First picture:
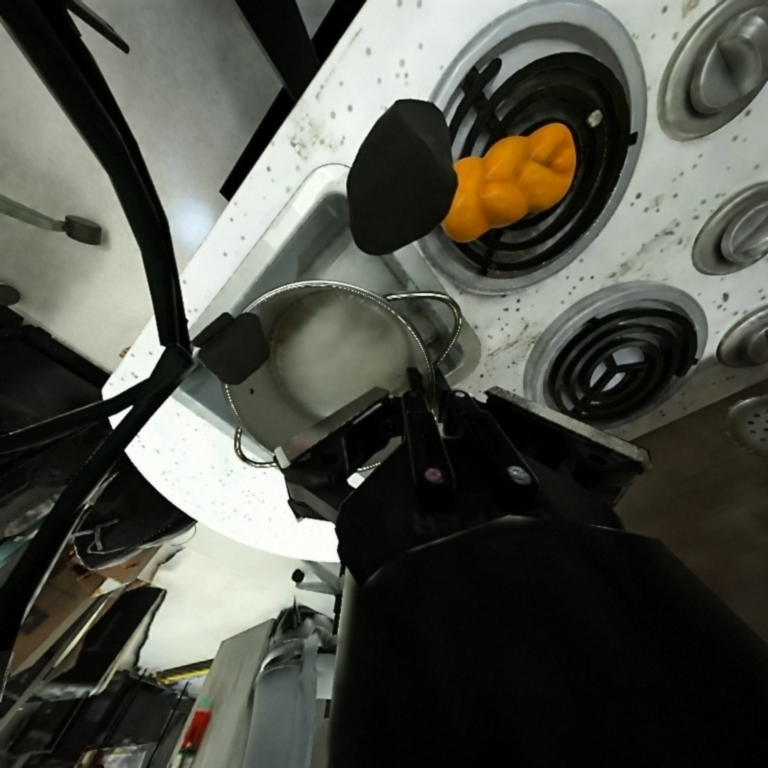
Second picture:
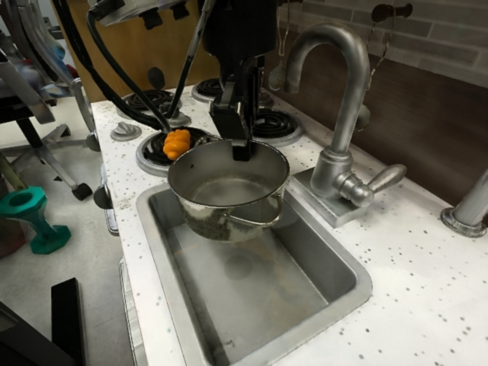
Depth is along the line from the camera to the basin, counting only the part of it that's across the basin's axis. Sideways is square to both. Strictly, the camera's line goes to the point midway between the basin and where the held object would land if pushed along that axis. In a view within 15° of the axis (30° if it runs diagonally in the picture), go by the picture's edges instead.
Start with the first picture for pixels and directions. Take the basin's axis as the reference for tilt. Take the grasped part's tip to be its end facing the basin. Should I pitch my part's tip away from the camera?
No.

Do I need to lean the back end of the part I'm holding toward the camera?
No.

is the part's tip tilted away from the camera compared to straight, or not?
yes

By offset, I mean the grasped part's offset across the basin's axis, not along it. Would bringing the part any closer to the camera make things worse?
Yes

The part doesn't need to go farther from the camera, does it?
Yes, it does.

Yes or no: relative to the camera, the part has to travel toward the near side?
No

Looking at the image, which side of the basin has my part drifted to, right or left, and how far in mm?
Right, 18.1 mm

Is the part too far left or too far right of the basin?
right

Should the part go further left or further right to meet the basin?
left
